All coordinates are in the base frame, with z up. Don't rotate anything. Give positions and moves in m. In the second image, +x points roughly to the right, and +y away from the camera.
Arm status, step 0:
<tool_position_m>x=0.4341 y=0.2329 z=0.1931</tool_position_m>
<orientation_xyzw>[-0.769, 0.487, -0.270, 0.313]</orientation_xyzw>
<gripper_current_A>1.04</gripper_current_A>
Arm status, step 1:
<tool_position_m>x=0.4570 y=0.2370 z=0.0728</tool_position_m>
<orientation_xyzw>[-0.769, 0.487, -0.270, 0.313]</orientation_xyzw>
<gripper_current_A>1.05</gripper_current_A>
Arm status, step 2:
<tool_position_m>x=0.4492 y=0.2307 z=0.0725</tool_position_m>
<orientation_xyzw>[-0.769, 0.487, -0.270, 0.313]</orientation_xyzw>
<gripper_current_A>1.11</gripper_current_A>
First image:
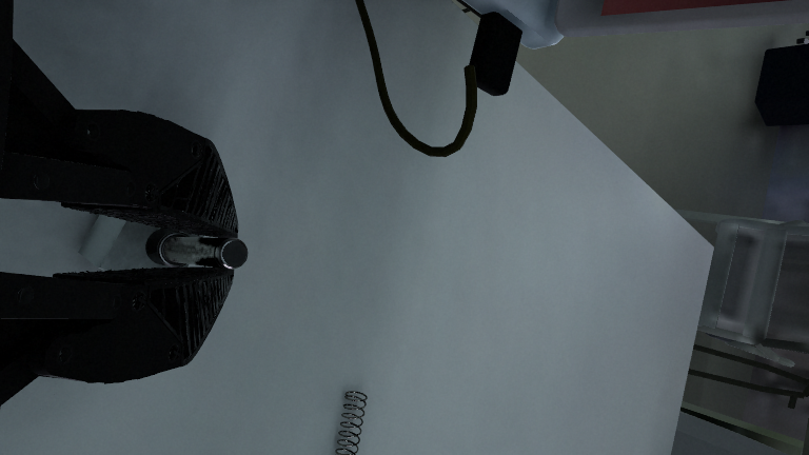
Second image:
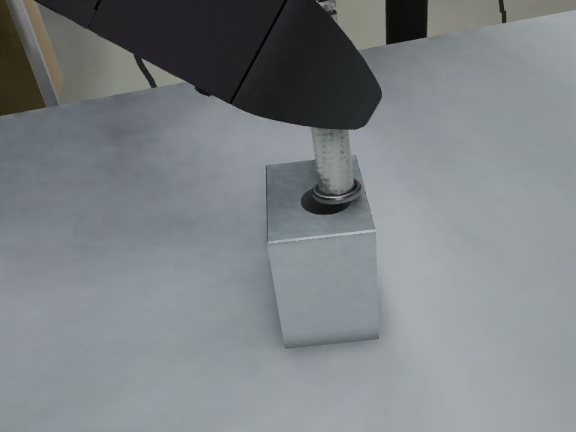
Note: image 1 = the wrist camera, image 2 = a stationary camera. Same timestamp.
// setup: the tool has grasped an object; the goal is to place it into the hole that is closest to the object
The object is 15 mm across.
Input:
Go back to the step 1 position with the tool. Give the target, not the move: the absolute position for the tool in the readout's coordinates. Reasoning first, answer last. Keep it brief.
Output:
Now at x=0.4492 y=0.2307 z=0.0725
Move by x=0.0078 y=0.0063 z=0.0003
x: 0.4492 + 0.0078 = 0.4570
y: 0.2307 + 0.0063 = 0.2370
z: 0.0725 + 0.0003 = 0.0728
So: x=0.4570 y=0.2370 z=0.0728
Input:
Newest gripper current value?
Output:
1.11 A
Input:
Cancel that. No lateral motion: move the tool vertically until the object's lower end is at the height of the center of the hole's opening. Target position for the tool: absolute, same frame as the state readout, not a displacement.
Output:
x=0.4492 y=0.2307 z=0.0707
